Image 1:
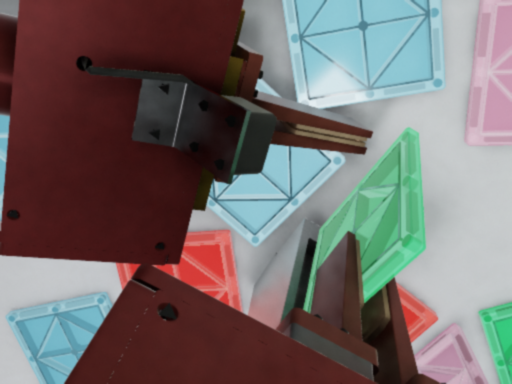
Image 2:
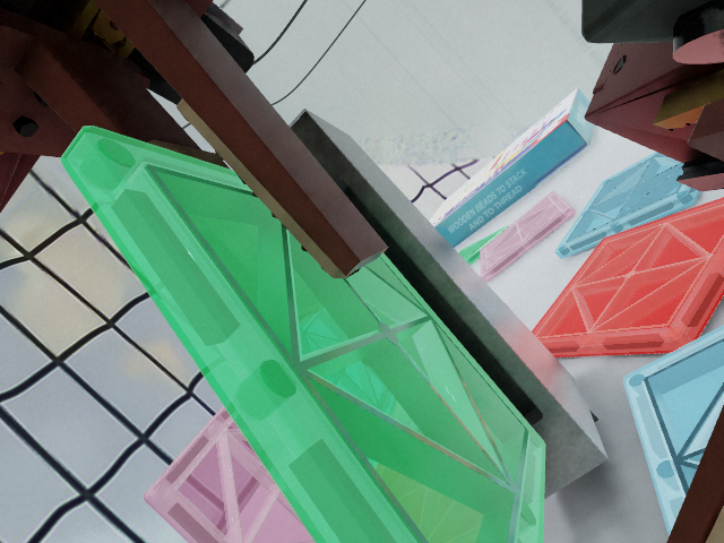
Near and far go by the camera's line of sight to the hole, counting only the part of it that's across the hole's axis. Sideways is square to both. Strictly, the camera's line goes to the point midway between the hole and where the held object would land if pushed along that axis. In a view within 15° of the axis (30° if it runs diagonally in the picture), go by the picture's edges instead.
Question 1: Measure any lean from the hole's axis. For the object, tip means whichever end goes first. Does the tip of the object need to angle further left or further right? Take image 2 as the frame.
Further left
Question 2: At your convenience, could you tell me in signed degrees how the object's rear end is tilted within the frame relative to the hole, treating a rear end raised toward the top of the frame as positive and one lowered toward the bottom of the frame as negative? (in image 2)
+3°
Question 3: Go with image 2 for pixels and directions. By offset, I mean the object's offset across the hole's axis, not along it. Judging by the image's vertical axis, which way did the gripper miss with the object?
Down
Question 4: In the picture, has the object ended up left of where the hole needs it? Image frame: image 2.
No
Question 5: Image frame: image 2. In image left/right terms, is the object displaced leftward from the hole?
No
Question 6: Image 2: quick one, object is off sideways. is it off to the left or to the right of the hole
to the right
